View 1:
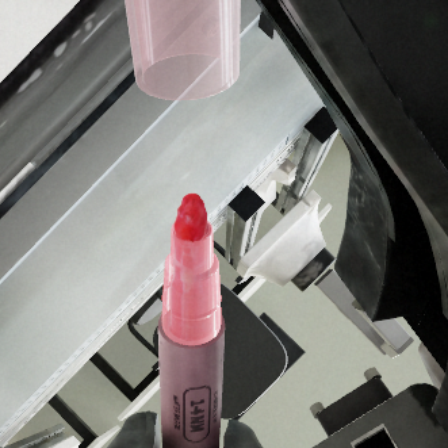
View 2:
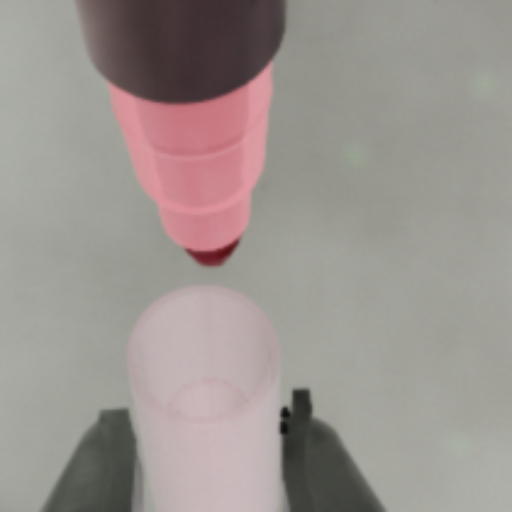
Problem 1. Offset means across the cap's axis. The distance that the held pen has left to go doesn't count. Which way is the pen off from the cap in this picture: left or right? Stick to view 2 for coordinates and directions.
right

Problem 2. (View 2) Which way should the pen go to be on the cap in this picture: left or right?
left

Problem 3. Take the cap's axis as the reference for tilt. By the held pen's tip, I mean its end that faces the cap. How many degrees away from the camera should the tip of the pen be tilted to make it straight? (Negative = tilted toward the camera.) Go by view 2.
3°

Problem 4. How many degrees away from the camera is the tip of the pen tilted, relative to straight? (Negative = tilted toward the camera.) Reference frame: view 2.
-3°
